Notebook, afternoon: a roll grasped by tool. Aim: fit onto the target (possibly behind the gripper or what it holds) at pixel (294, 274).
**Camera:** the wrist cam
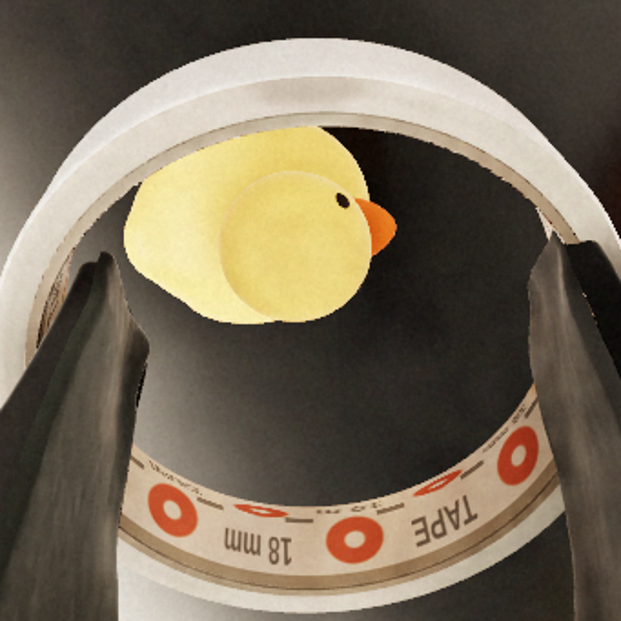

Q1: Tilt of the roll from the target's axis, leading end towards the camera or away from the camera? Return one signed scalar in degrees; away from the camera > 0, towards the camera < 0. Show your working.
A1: Leading end at (318, 322)
10 mm back along its center line: (321, 358)
If it were straight, that would be at (320, 353)
The difference has a component of 6.0 px away from the camera
At about 6.03 px/mm, that's 6.0 / 6.03 = 1.0 mm
Its rear end leans asin(1.0 / 10) = 6° that way, so its leading end points towards the camera
=> -6
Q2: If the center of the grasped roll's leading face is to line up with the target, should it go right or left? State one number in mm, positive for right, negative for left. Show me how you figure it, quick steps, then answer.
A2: Leading end at (318, 322), target at (294, 274)
Gap along the axis ≈ 14.2 mm
Pushed straight on, it lands at (315, 285)
Its miss has a component of 20.7 px right
Scale that way ≈ 5.78 px/mm
Offset = 20.7 / 5.78 = 3.6 mm
=> -3.6
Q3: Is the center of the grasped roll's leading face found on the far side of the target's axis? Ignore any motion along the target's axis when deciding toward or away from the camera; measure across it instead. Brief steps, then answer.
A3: Leading end at (318, 322), target at (294, 274)
Gap along the axis ≈ 14.2 mm
Pushed straight on, it lands at (315, 285)
Its miss has a component of 12.7 px away from the camera
Scale that way ≈ 5.3 px/mm
Offset = 12.7 / 5.3 = 2.4 mm
=> yes
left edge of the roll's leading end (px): (28, 338)
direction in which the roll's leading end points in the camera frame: [-0.08, -0.45, 0.89]
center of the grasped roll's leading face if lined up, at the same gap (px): (294, 309)
